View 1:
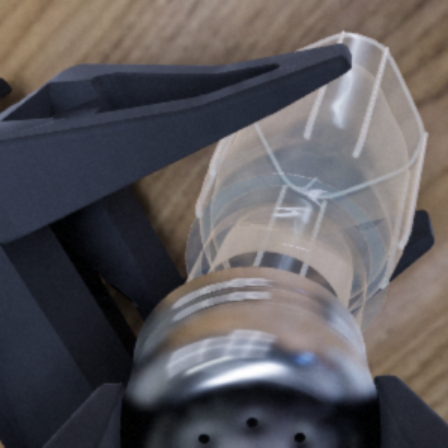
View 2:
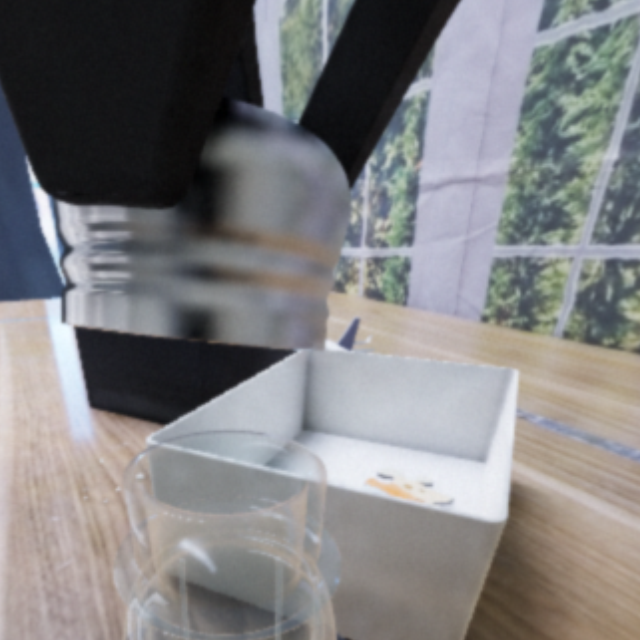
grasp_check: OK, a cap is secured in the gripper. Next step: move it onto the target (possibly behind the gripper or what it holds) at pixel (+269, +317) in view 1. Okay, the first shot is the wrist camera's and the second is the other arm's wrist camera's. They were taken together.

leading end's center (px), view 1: (250, 365)
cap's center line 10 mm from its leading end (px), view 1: (251, 413)
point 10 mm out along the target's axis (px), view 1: (257, 353)
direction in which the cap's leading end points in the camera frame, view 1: [-0.03, -0.40, 0.92]
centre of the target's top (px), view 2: (225, 468)
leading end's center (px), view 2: (197, 337)
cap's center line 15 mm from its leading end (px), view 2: (205, 202)
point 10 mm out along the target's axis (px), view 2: (223, 403)
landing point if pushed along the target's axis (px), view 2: (204, 462)
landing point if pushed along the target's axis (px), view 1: (273, 297)

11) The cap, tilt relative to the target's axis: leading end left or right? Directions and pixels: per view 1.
left

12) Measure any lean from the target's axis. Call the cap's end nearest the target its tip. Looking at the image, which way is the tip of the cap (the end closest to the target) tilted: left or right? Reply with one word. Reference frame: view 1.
left

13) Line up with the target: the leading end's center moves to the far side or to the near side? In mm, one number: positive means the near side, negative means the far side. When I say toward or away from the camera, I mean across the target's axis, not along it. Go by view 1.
-3.9

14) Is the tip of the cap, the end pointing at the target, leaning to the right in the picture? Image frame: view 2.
No

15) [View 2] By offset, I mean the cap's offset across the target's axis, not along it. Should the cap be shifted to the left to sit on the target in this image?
No

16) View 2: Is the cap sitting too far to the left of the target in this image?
Yes
